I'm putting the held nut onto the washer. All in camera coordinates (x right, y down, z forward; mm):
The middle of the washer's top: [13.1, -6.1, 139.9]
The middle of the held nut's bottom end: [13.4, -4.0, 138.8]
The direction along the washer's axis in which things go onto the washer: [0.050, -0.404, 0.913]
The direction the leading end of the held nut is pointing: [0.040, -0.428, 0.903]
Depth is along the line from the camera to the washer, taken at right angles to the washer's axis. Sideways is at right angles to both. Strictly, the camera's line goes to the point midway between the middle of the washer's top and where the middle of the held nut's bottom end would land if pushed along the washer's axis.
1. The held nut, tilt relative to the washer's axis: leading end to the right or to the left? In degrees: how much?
left, 0.4°

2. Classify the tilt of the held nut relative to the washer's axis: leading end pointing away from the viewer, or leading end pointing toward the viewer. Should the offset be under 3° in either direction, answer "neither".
neither

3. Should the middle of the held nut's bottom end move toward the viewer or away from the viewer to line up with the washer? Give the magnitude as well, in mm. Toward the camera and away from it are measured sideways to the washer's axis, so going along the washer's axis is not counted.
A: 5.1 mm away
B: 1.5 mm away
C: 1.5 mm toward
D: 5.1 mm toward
C
